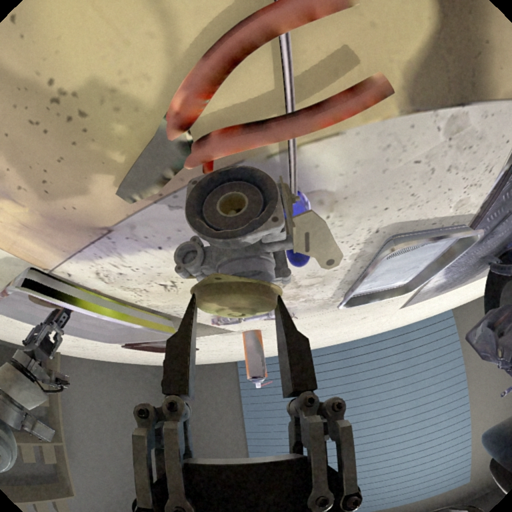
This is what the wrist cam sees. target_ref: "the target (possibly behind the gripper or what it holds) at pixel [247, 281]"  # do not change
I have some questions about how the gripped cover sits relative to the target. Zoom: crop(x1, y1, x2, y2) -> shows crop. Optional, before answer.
crop(160, 210, 310, 360)
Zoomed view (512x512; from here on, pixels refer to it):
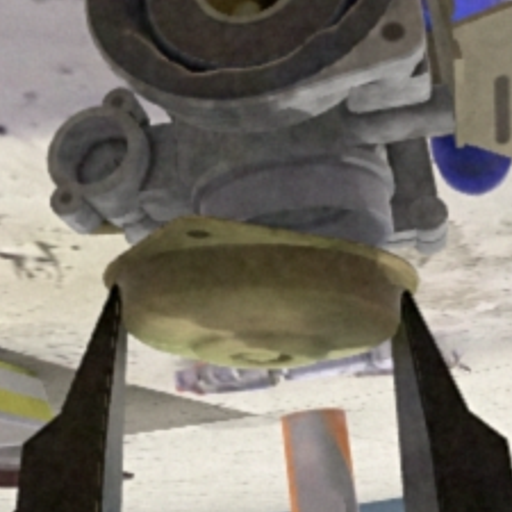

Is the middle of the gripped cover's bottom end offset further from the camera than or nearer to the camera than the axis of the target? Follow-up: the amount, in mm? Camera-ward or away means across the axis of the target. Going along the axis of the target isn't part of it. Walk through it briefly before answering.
Leading end at (261, 286), target at (298, 243)
Gap along the axis ≈ 9.5 mm
Pushed straight on, it lands at (256, 234)
Its miss has a component of 13.7 px nearer to the camera
Scale that way ≈ 2.1 px/mm
Offset = 13.7 / 2.1 = 6.5 mm
Final answer: nearer, 6.5 mm

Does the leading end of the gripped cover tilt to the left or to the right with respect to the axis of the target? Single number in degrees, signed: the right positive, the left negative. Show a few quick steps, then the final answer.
Leading end at (261, 286)
10 mm back along its center line: (260, 345)
If it were straight, that would be at (266, 344)
The difference has a component of 6.0 px to the left
At about 6.16 px/mm, that's 6.0 / 6.16 = 1.0 mm
Its back end leans asin(1.0 / 10) = 6° that way, so its leading end points to the right
Final answer: 6
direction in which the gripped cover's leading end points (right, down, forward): [-0.02, -0.90, 0.44]
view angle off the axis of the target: 69°
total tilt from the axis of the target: 6°
